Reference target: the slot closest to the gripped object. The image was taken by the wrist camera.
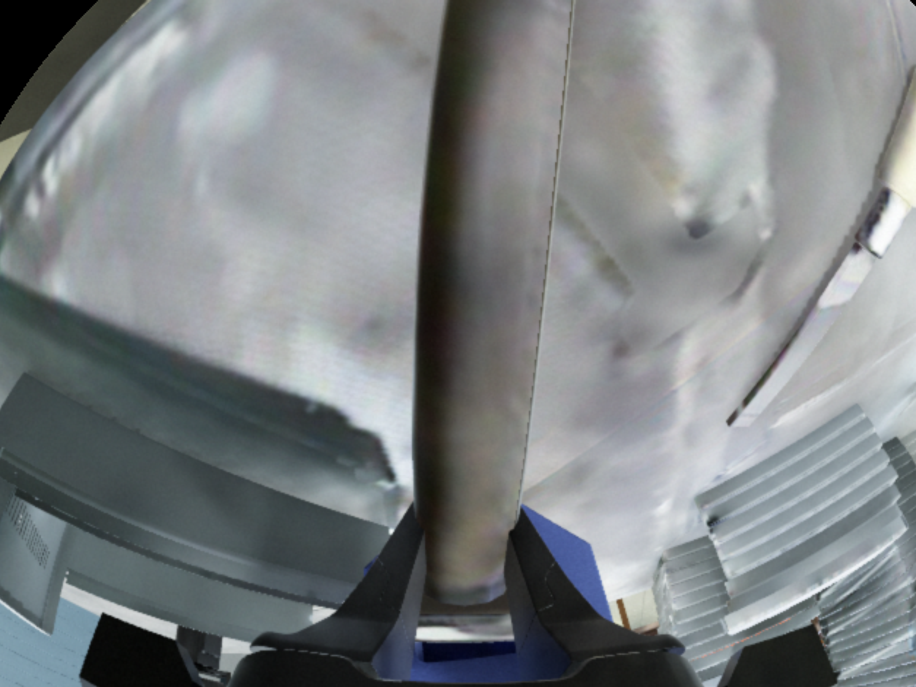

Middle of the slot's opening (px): (490, 623)
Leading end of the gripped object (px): (477, 618)
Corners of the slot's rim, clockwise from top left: (411, 598), (556, 581), (571, 642), (416, 663)
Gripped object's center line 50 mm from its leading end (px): (480, 547)
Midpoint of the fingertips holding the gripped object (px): (459, 501)
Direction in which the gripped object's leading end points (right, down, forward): [-0.07, 0.83, 0.55]
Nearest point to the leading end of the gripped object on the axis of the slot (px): (490, 620)
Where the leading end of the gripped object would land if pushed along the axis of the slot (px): (477, 621)
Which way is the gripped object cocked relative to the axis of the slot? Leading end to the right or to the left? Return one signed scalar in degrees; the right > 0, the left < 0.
0
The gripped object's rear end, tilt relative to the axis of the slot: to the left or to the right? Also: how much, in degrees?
0°
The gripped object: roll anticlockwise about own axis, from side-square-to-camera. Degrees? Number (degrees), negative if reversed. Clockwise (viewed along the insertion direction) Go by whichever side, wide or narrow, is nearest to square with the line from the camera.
5
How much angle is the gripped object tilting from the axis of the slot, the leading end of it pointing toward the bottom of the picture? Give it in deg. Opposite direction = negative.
13
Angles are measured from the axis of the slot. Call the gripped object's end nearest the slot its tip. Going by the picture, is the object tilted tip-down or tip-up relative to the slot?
tip-down
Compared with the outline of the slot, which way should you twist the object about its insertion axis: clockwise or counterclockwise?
Twist it counterclockwise.
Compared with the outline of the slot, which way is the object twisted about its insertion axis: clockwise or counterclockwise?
It's twisted clockwise.
